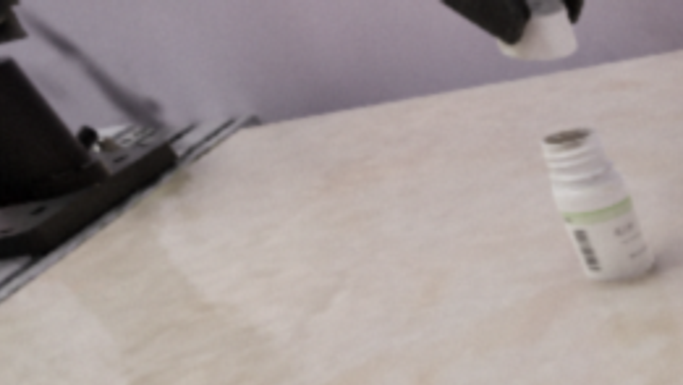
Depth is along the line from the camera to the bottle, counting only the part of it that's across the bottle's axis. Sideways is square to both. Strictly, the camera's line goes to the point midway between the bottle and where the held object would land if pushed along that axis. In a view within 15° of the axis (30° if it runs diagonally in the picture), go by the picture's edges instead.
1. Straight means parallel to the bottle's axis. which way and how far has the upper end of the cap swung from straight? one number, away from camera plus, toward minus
-8°
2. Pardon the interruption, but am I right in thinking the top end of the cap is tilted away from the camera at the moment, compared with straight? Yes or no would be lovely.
No
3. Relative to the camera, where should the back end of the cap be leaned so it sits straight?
Away from the camera
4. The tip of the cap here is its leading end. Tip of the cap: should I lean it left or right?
Right.
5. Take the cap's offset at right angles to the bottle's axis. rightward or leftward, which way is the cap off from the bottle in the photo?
rightward
